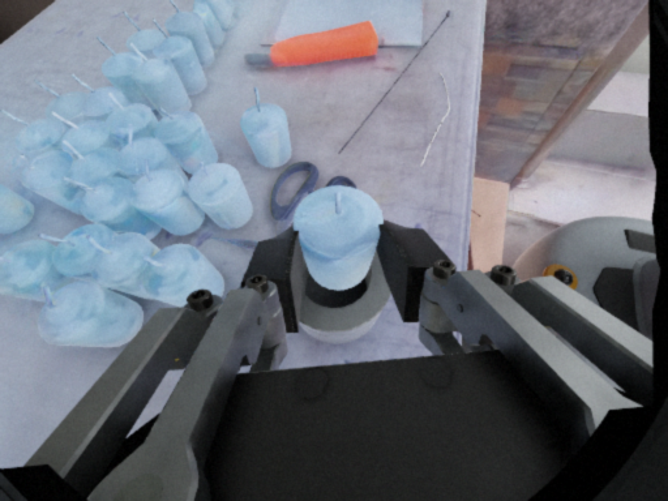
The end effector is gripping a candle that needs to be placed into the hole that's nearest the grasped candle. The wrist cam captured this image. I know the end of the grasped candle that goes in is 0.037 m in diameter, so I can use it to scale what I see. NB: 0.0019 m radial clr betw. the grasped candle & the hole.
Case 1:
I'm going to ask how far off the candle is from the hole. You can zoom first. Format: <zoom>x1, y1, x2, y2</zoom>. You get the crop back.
<zoom>230, 200, 440, 410</zoom>
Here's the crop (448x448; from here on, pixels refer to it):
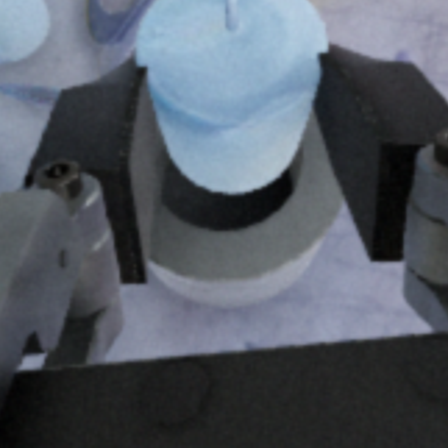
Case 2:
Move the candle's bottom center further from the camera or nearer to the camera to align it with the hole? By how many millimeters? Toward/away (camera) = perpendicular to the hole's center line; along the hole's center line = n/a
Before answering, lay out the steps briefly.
Bottom at (232, 134), hole at (223, 152)
Gap along the axis ≈ 3.6 mm
Pushed straight in, it lands at (232, 139)
Its miss has a component of 12.0 px further from the camera
Scale that way ≈ 3.59 px/mm
Offset = 12.0 / 3.59 = 3.3 mm
So: nearer, 3.3 mm
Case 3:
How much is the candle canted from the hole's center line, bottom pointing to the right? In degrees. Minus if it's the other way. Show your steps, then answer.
Bottom at (232, 134)
50 mm back along its center line: (230, 8)
If it were straight, that would be at (227, 29)
The difference has a component of 4.3 px to the right
At about 5.53 px/mm, that's 4.3 / 5.53 = 0.8 mm
Its tail end leans asin(0.8 / 50) = 1° that way, so its bottom points to the left
So: -1
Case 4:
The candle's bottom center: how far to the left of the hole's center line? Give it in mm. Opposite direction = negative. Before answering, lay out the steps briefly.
Bottom at (232, 134), hole at (223, 152)
Gap along the axis ≈ 3.6 mm
Pushed straight in, it lands at (232, 139)
Its miss has a component of 9.5 px to the right
Scale that way ≈ 3.84 px/mm
Offset = 9.5 / 3.84 = 2.5 mm
So: -2.5
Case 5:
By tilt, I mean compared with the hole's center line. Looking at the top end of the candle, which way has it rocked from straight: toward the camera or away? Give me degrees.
Away from the camera, 5°
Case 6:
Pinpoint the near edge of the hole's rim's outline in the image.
(228, 231)
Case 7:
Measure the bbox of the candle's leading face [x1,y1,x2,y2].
[167, 80, 297, 195]
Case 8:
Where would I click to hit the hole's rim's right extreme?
(302, 147)
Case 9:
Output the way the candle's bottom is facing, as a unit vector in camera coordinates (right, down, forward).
[0.02, 0.50, 0.87]
